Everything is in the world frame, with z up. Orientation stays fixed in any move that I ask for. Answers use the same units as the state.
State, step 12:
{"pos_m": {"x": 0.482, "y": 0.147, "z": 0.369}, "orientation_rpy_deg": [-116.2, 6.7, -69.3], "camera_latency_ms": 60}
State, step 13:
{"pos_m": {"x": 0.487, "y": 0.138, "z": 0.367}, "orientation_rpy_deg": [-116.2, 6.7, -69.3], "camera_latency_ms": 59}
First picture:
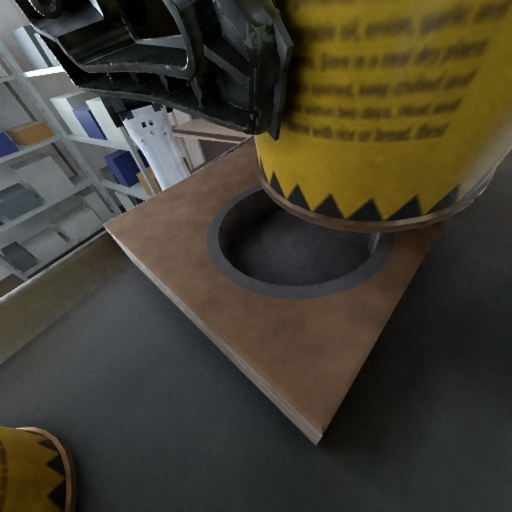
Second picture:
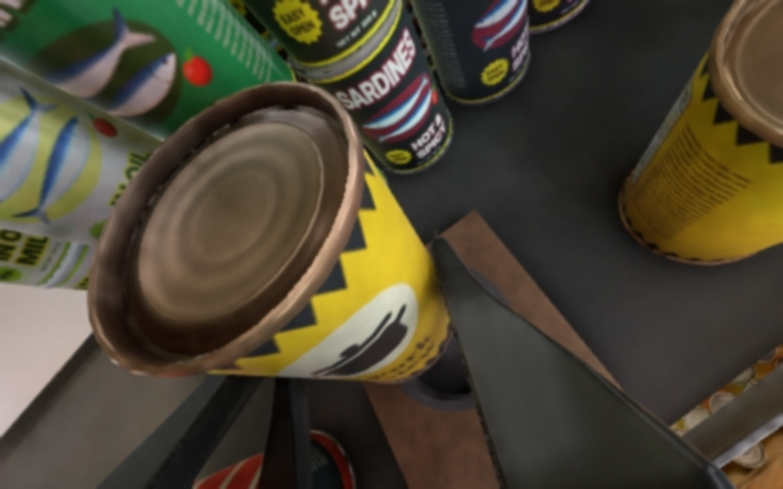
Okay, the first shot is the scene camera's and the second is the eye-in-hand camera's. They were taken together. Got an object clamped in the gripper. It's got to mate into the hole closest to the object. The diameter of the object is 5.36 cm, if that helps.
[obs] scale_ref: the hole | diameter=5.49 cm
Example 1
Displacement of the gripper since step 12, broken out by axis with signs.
{"x": 0.005, "y": -0.009, "z": -0.002}
